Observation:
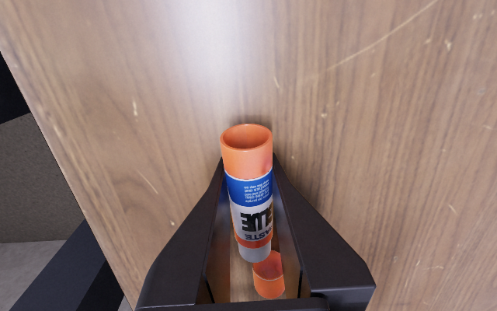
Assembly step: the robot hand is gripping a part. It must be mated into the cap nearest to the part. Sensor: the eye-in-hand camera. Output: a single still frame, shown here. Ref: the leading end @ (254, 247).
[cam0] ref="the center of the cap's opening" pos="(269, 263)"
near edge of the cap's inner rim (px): (270, 278)
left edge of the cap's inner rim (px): (253, 264)
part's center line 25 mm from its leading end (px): (253, 226)
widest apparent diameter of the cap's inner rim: 32 px
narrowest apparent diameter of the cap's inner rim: 28 px
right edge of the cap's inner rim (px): (285, 263)
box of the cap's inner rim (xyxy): [253, 250, 285, 278]
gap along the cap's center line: 23.1 mm
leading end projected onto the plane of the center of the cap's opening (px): (256, 267)
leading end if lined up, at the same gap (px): (268, 243)
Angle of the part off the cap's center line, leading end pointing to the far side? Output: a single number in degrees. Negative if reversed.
7.6
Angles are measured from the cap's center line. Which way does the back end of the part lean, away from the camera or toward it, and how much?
Toward the camera, 7.6 degrees.
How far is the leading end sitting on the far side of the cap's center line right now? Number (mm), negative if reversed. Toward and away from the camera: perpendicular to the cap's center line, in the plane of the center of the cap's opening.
-2.9
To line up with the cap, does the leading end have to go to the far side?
yes
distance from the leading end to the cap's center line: 10.8 mm
